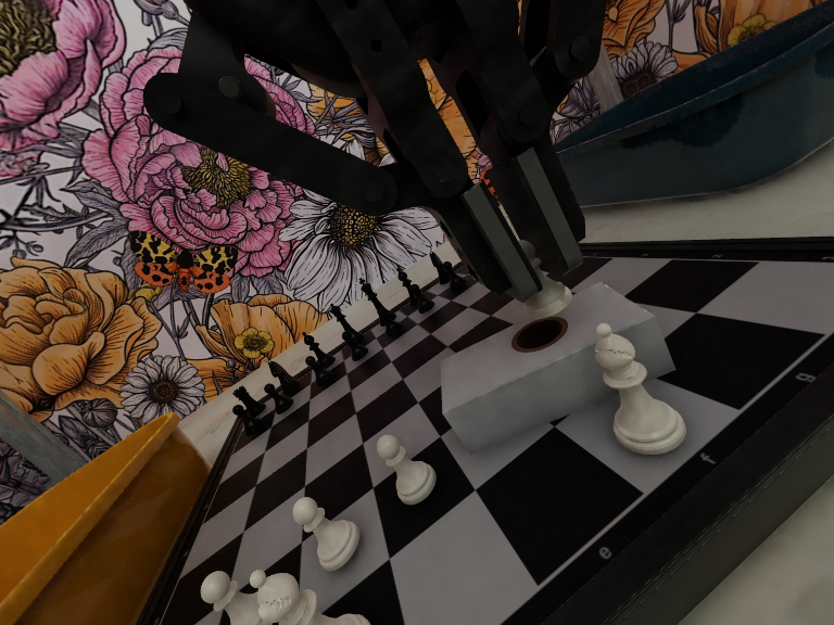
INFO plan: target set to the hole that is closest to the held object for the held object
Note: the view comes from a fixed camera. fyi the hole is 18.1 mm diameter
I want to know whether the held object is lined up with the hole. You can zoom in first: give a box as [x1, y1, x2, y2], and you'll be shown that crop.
[490, 210, 670, 390]
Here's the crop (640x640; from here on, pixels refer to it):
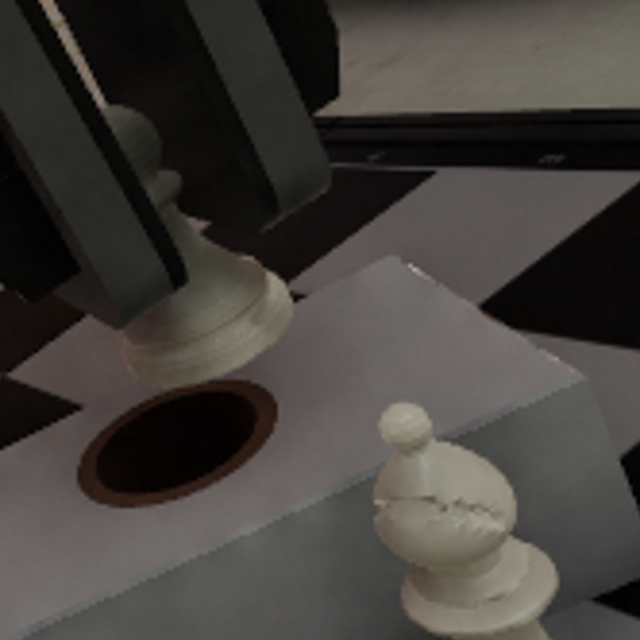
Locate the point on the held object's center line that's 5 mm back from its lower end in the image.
(190, 299)
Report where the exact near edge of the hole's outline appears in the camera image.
(191, 482)
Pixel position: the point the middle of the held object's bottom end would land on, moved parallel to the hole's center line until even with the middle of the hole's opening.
(266, 451)
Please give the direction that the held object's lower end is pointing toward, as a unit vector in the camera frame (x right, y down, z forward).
[0.53, 0.79, 0.30]
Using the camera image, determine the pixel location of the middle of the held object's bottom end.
(212, 341)
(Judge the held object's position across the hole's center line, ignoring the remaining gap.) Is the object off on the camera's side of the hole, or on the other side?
the camera's side
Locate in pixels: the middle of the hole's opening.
(173, 441)
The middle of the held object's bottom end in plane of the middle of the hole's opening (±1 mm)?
No
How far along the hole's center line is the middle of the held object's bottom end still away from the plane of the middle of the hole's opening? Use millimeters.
13.6 mm
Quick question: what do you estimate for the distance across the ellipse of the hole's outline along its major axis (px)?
173 px
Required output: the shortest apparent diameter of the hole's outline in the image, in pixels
84 px
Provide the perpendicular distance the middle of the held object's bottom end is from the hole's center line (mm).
12.1 mm
